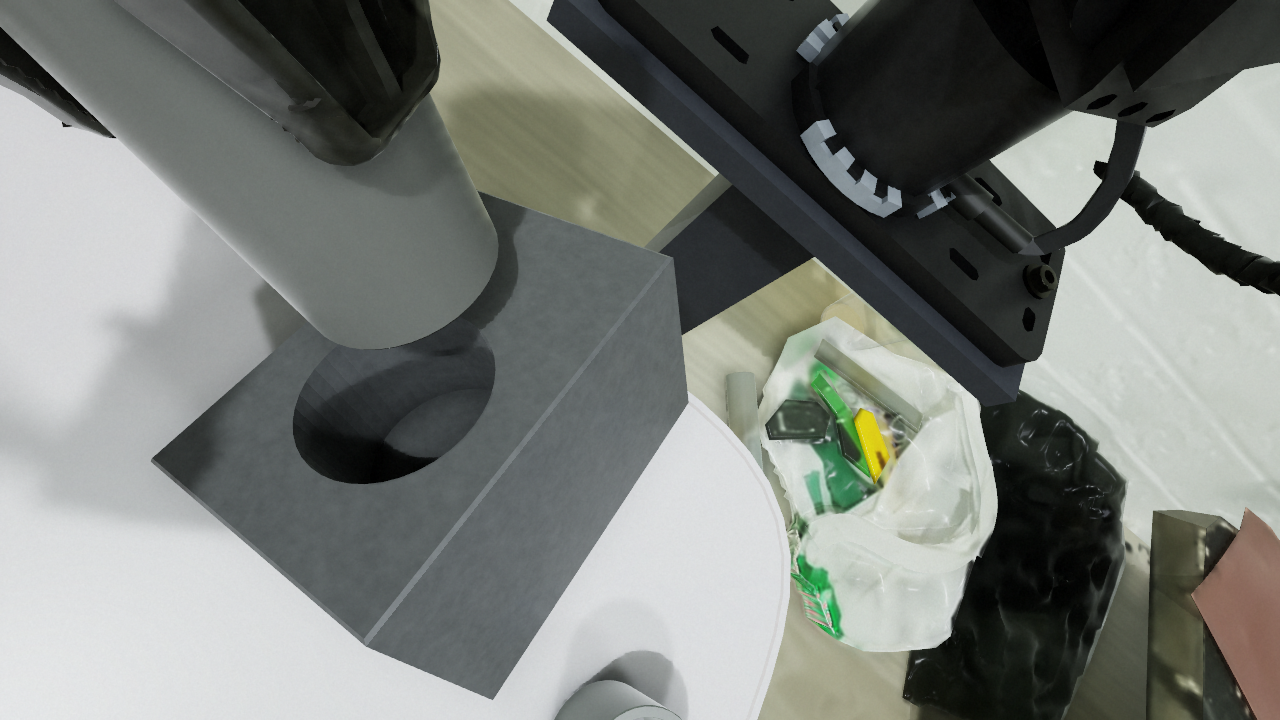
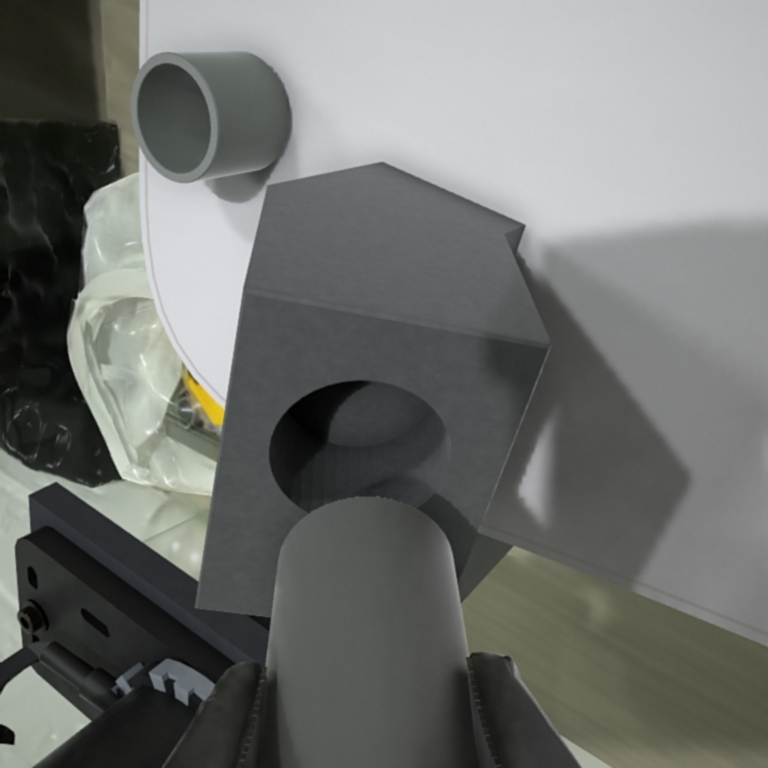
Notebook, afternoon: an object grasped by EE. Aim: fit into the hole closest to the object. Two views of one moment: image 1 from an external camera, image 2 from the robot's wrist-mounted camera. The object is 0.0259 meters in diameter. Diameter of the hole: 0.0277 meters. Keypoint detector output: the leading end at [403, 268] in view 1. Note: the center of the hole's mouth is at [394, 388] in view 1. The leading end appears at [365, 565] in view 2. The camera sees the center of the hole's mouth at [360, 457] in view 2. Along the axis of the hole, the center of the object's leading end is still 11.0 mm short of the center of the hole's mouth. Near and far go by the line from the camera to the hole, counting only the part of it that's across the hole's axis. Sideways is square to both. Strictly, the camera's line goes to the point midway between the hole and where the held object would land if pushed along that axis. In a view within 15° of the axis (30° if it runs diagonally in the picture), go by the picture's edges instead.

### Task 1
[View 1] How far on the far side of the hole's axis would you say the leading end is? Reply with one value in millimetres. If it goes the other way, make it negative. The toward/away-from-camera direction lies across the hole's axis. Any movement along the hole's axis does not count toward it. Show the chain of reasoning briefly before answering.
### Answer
View 1: leading end at [403, 268], hole at [394, 388]
View 2: leading end at [365, 565], hole at [360, 457]
Let g be the gap along the axis, d the offset away from view 1's camera, and s the offset to the right in view 1
s ≈ 9.8 mm
In view 1 it looks 12.0 mm out along the axis: 0.7 g + 0.71 d - 0.06 s = 12.0
In view 2 it looks 0.4 mm across the axis (right is positive): 0.84 d - 0.54 s = 0.4
Solving: g = 11.1 mm, d = 6.8 mm
Answer: +6.8
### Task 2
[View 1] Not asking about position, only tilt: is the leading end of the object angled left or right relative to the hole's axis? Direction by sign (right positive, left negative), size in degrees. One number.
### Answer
+4
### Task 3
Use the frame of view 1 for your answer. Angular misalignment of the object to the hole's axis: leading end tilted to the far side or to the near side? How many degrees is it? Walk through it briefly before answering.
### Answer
If it were straight, the object would be seen about 53° from end-on
It's seen about 50° from end-on
Its tail end leans 53 - 50 = 3° to the near side, so its leading end points to the far side
Answer: far side, 3°
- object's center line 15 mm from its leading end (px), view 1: [339, 179]
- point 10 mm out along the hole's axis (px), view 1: [357, 343]
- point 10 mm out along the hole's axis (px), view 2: [361, 500]
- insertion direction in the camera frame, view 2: [-0.04, -0.54, 0.84]
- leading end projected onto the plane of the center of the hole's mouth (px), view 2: [364, 515]
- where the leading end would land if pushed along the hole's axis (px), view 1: [437, 322]
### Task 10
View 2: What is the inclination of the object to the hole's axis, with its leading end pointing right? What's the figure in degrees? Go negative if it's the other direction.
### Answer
0
